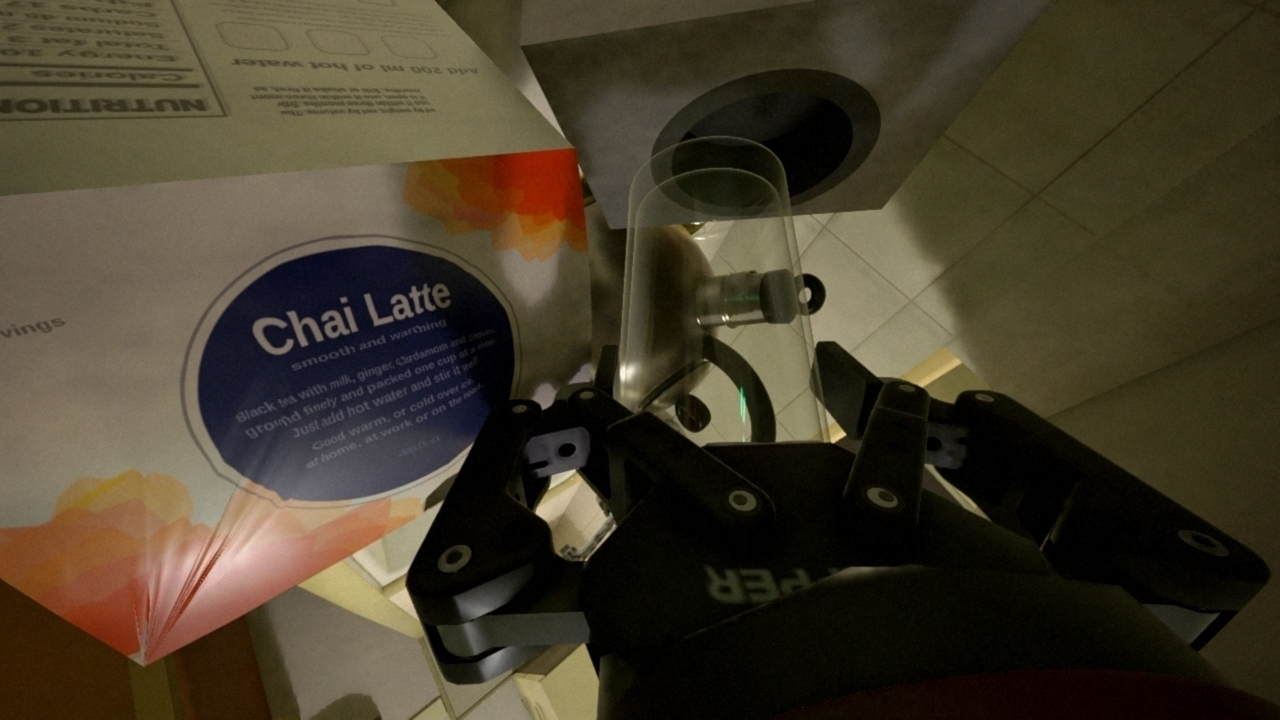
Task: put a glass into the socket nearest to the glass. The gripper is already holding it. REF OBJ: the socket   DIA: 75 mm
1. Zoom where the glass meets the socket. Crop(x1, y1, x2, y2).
crop(530, 120, 1020, 610)
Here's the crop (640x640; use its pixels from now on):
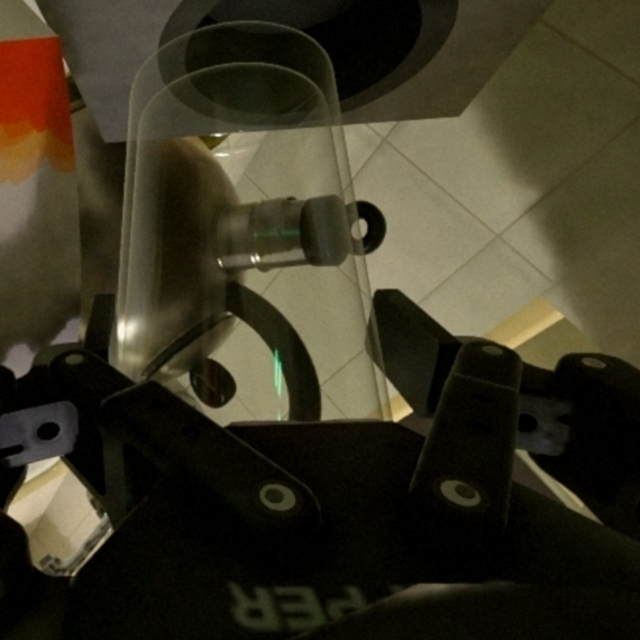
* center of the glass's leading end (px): (227, 85)
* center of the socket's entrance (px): (296, 54)
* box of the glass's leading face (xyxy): [134, 16, 326, 133]
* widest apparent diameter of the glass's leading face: 194 px
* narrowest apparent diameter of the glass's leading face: 113 px
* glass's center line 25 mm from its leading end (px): (231, 152)
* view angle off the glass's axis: 57°
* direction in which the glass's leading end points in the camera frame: [-0.02, -0.98, 0.17]
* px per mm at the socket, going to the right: 3.1
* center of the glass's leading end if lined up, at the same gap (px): (297, 72)
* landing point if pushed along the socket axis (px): (227, 68)
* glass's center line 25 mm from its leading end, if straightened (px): (229, 152)
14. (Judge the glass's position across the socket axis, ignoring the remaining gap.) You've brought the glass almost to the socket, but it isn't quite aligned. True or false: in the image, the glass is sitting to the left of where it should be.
True
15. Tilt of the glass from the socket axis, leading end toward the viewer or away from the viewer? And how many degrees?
1° away
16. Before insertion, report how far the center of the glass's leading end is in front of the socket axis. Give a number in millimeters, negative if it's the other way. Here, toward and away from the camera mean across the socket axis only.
-2.4
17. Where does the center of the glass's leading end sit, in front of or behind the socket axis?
behind
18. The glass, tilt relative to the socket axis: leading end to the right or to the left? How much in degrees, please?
2° left
